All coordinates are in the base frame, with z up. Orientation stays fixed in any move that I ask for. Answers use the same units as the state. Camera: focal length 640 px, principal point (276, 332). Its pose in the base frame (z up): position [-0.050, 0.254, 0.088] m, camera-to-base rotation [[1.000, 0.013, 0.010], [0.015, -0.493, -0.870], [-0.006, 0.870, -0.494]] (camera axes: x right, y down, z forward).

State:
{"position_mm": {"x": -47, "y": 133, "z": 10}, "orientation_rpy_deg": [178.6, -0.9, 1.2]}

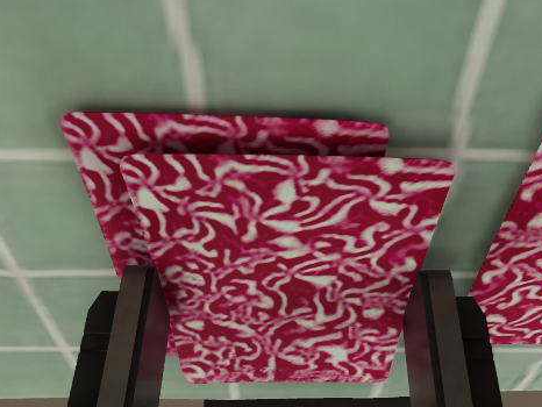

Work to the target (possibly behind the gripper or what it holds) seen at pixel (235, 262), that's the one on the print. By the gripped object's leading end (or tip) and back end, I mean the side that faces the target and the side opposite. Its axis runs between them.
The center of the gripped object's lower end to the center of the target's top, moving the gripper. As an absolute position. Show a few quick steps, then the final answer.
Now at {"x": -47, "y": 133, "z": 10}
Move by {"x": -12, "y": 2, "z": -6}
x: -47 - 12 = -59
y: 133 + 2 = 135
z: 10 - 6 = 4
So: {"x": -59, "y": 135, "z": 4}
